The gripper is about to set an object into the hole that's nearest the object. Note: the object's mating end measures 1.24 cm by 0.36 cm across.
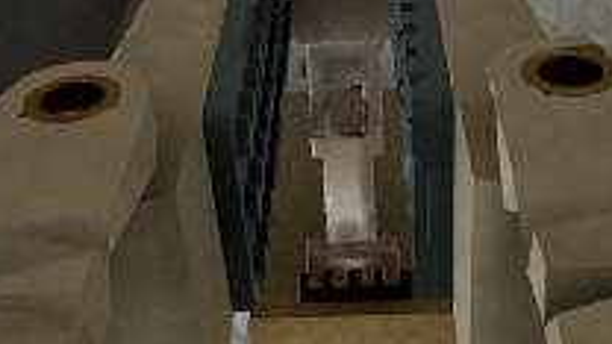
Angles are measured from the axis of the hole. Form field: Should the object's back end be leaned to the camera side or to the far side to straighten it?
The back end should be leaned 6.4° to the camera side.
